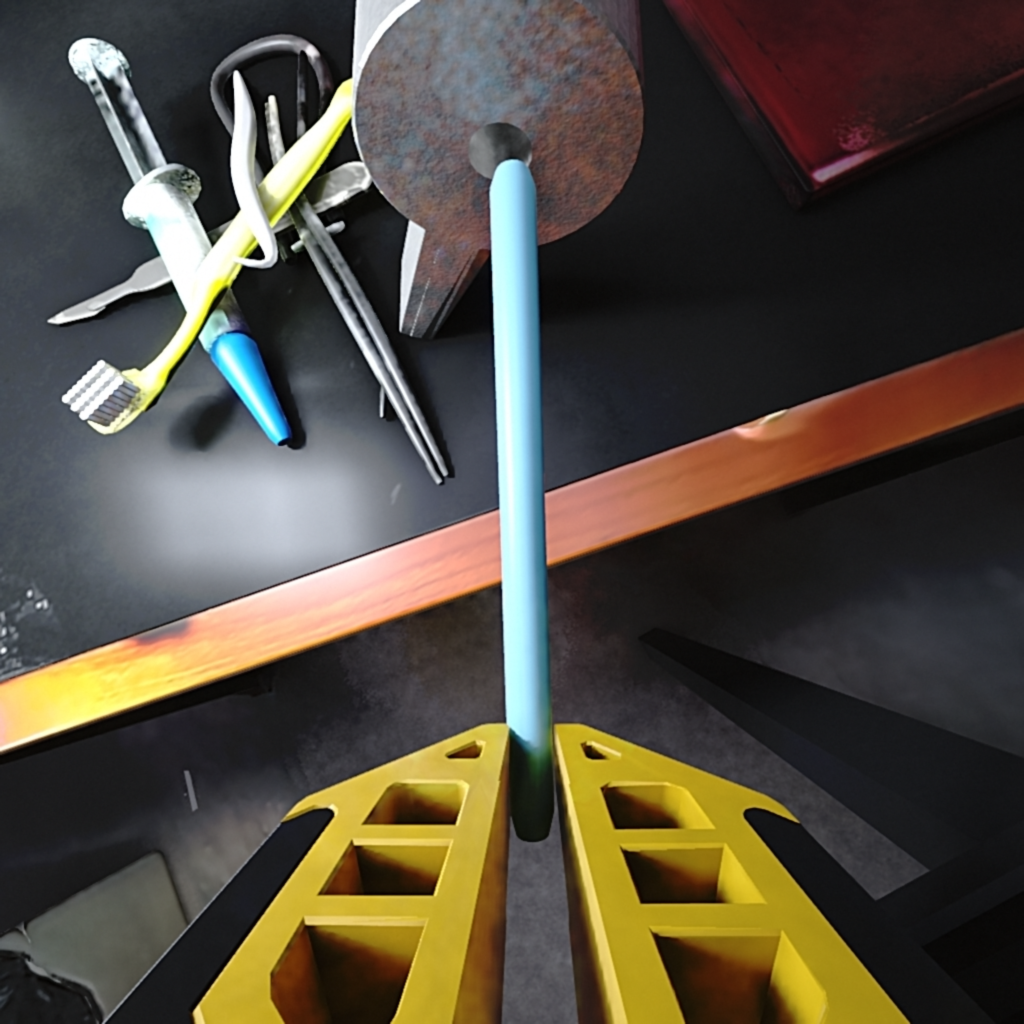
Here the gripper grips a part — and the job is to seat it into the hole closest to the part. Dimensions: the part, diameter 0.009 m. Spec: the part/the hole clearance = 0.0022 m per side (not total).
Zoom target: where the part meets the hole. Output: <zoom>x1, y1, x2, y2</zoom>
<zoom>370, 50, 660, 340</zoom>
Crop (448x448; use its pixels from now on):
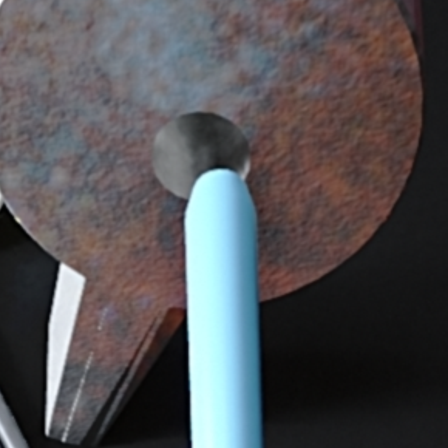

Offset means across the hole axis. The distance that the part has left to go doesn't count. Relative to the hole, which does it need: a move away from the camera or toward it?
away

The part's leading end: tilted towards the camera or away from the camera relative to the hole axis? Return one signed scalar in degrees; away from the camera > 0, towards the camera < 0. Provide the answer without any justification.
-3.8

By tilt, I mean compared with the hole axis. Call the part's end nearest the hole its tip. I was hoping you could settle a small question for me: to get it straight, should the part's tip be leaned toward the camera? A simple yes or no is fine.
No

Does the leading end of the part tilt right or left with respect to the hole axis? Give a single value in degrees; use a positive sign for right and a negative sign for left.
-1.0
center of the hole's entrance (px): (201,159)
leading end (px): (220,191)
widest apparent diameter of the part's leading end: 60 px
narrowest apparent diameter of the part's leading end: 48 px
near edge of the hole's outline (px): (200,111)
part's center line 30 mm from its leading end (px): (227,413)
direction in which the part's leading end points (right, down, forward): [-0.03, -0.99, 0.10]
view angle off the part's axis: 49.3°
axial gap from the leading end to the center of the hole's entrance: 8.3 mm
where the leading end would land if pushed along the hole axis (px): (219,136)
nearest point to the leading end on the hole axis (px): (201,212)
